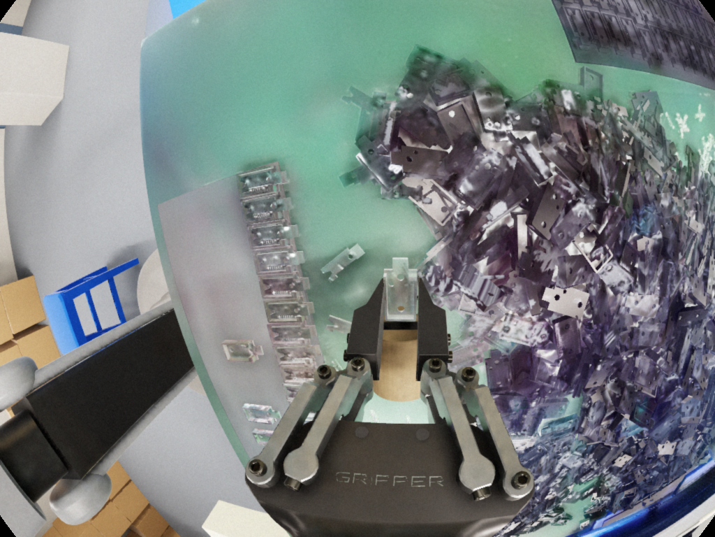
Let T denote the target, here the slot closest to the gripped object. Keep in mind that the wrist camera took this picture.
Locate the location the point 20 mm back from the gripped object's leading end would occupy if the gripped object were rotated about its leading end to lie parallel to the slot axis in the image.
(399, 286)
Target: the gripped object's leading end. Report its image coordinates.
(400, 318)
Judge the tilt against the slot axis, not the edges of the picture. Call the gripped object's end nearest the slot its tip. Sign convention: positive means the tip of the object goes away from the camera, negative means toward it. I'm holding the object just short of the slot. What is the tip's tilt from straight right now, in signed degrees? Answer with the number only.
10
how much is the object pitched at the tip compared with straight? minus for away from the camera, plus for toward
-10°
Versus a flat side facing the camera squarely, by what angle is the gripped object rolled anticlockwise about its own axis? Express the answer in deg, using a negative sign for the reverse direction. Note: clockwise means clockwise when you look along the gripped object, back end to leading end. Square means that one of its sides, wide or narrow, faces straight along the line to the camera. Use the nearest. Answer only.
-3
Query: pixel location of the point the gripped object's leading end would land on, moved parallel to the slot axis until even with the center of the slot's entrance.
(400, 325)
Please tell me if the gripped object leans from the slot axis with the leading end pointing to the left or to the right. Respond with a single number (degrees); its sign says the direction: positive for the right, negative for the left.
-1
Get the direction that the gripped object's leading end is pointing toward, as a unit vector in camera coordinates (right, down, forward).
[0.08, 0.91, 0.41]
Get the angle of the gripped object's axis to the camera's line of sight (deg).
56
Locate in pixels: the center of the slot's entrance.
(401, 325)
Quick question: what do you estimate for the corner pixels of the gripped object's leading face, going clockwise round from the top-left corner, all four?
(385, 315), (416, 315), (416, 321), (384, 320)
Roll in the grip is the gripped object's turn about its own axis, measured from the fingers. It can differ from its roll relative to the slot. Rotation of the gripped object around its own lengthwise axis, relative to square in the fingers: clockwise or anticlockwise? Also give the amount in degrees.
2 degrees clockwise
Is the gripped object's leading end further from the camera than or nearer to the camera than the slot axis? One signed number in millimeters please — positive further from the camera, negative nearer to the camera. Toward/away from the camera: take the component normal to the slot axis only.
0.7
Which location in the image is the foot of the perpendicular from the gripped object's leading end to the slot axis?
(401, 318)
